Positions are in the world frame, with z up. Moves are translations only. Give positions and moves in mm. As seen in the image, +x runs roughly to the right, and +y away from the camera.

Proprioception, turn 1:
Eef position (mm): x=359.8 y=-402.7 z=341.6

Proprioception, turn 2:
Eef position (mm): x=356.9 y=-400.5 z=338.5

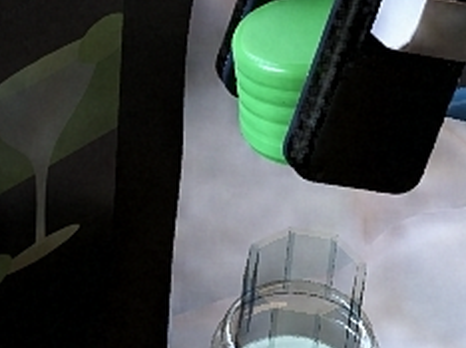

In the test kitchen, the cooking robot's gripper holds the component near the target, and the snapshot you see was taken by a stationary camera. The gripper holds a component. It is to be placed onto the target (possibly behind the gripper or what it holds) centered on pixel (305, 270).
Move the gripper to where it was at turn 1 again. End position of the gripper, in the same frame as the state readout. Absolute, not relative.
x=359.8 y=-402.7 z=341.6

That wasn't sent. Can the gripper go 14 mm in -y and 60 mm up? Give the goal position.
x=356.9 y=-414.5 z=398.5
